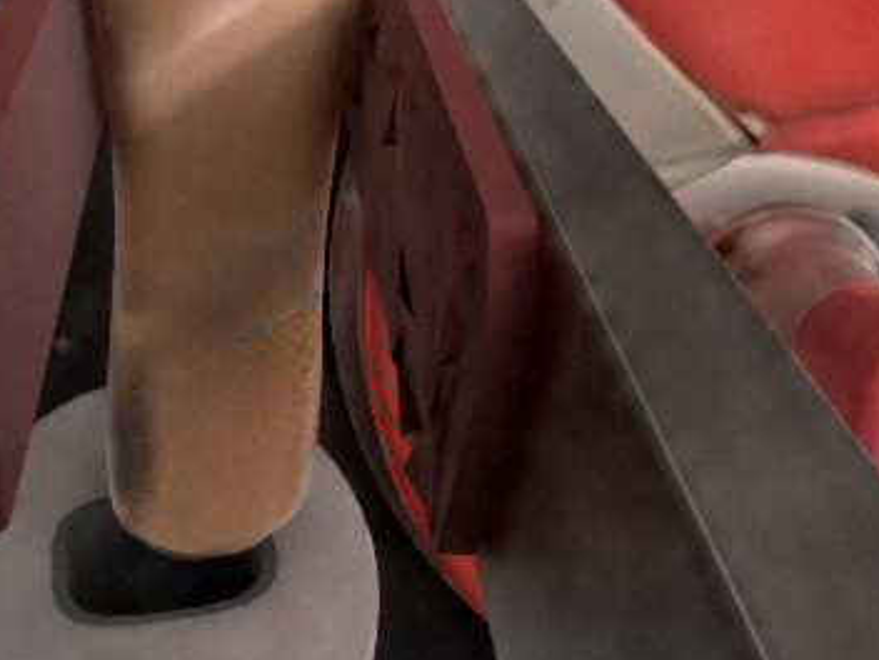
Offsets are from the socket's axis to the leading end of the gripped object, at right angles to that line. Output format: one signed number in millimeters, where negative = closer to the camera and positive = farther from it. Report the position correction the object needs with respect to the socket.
-2.3
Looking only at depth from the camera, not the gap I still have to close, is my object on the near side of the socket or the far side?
It's on the far side.
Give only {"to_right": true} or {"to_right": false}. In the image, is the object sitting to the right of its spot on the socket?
{"to_right": true}
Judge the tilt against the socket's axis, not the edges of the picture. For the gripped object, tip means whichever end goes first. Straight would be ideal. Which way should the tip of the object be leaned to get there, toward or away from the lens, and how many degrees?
Toward the lens, 14°
